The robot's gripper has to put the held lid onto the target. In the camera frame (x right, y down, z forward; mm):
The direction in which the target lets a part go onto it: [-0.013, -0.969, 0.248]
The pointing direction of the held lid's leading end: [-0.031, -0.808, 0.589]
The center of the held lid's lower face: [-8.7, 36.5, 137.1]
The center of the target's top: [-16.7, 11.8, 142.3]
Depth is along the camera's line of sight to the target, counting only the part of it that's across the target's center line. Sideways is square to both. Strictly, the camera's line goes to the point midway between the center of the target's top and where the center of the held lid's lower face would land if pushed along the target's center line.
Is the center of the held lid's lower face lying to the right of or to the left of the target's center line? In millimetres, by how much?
7.8 mm right

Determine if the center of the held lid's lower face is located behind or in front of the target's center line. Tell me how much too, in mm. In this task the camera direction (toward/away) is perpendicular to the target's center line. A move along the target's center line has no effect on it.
0.3 mm behind

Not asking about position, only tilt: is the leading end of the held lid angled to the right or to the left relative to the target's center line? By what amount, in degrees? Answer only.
1° right

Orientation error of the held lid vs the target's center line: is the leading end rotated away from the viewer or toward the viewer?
away
